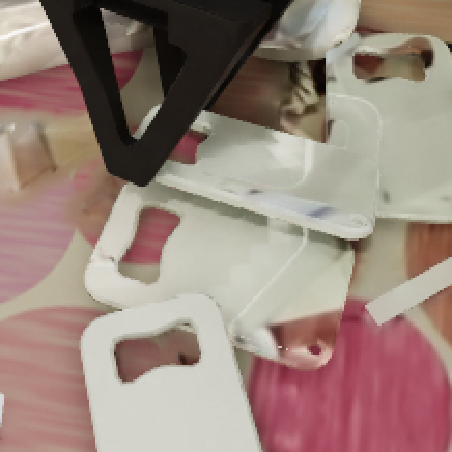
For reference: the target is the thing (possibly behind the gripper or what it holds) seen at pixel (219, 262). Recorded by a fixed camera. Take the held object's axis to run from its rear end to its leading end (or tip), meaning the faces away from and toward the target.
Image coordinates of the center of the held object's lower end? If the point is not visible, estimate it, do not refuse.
(252, 170)
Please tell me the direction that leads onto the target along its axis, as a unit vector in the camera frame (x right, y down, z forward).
[0.04, 0.64, 0.77]
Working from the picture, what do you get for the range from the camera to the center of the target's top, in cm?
27.2 cm
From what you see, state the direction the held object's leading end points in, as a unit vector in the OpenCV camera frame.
[-0.16, 0.90, 0.41]
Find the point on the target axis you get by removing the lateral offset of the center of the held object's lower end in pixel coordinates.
(219, 244)
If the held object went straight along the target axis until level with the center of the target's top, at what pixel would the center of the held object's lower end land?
(251, 190)
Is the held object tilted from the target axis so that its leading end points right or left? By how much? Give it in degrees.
9 degrees left
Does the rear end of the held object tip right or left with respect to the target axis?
Right
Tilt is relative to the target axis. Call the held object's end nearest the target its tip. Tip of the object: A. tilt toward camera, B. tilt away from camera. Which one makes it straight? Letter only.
B
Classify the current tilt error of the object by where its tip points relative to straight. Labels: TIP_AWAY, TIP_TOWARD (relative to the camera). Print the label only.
TIP_TOWARD
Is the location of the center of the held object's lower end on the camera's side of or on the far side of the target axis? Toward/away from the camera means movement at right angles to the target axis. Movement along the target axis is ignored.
Far side
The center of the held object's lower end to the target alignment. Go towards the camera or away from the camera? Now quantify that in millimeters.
28 mm towards
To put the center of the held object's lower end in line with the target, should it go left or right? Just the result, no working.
Left
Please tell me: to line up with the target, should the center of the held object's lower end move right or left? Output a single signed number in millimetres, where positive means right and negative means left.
-10
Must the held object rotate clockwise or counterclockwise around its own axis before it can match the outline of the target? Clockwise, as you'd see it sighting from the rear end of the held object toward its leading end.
Clockwise
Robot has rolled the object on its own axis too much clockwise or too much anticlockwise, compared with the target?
anticlockwise
